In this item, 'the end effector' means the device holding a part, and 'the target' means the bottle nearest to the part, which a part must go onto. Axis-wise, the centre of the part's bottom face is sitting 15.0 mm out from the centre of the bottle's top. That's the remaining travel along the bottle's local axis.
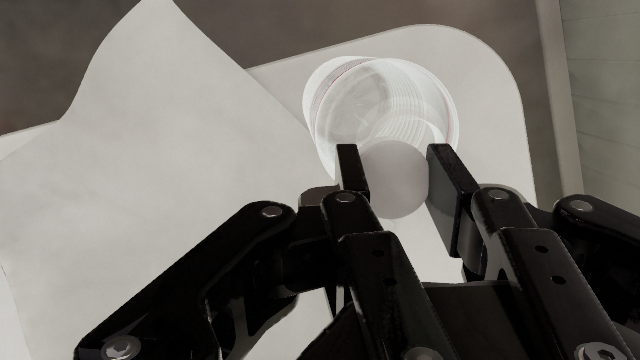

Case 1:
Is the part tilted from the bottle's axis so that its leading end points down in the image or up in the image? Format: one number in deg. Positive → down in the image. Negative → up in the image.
5
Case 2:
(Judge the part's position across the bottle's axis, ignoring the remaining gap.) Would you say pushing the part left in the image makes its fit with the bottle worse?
Yes
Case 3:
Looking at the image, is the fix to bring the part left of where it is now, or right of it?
The fix is to bring it right.
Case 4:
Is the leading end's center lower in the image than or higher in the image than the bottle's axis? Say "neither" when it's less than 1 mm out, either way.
Lower
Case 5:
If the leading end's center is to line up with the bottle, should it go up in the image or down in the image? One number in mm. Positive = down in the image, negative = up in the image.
-7.3
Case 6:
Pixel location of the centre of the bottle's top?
[405, 146]
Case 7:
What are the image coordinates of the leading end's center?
[385, 174]
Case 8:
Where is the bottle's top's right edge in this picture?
[442, 145]
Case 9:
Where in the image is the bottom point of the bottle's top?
[403, 182]
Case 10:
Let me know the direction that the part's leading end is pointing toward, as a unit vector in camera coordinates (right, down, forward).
[-0.03, -0.17, 0.99]
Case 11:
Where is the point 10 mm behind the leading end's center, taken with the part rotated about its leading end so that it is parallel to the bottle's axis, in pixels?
[392, 182]
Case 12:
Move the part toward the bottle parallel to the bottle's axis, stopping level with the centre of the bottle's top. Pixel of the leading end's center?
[377, 165]
